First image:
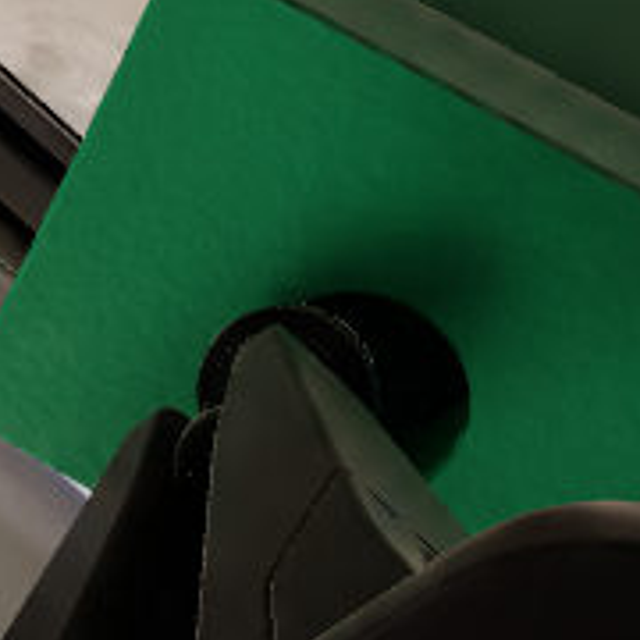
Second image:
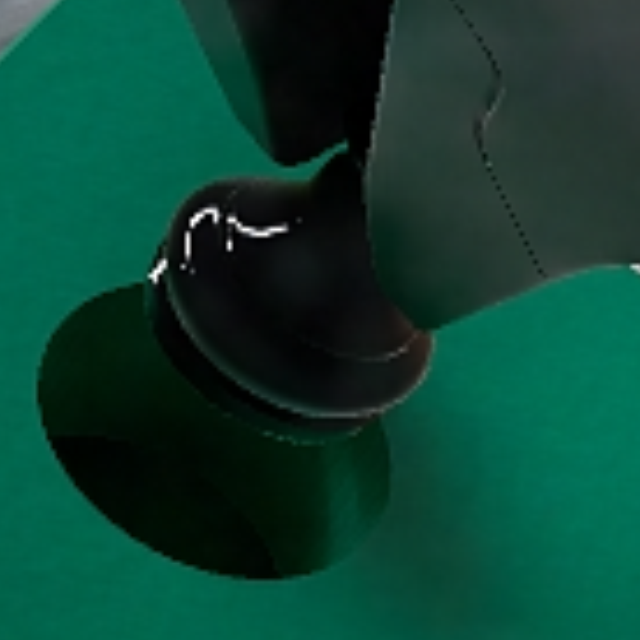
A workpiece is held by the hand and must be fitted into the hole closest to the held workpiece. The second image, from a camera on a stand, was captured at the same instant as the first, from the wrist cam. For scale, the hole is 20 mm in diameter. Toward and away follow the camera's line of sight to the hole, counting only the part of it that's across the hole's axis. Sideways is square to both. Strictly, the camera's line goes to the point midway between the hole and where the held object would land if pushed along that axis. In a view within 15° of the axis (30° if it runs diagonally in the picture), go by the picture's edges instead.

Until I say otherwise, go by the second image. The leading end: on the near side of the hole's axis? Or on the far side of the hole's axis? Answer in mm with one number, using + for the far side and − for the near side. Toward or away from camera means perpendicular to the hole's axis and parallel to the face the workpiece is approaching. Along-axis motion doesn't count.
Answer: 5.2

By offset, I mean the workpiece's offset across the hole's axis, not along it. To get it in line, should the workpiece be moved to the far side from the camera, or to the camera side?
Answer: To the camera side, 5.2 mm.
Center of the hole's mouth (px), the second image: (221, 425)
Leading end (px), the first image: (298, 384)
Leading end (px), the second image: (262, 341)
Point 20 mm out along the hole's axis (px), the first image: (318, 503)

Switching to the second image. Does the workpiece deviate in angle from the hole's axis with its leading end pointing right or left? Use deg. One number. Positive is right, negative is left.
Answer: -4

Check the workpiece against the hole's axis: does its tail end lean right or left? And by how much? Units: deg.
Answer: Right, 4 degrees
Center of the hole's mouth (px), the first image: (357, 397)
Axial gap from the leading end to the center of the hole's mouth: 1.9 mm
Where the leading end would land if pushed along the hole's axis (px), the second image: (248, 362)
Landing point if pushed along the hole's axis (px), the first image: (302, 375)

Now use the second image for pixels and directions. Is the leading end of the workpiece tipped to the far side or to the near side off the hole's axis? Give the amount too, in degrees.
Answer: Near side, 7 degrees

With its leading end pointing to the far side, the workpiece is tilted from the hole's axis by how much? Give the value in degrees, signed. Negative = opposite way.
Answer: -7
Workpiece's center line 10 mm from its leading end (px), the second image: (358, 225)
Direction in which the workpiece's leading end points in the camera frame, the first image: [0.28, -0.11, 0.95]

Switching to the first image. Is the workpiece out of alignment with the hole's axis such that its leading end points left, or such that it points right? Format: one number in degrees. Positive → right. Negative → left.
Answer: 6

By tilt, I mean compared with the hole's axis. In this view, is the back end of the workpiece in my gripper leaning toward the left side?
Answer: Yes
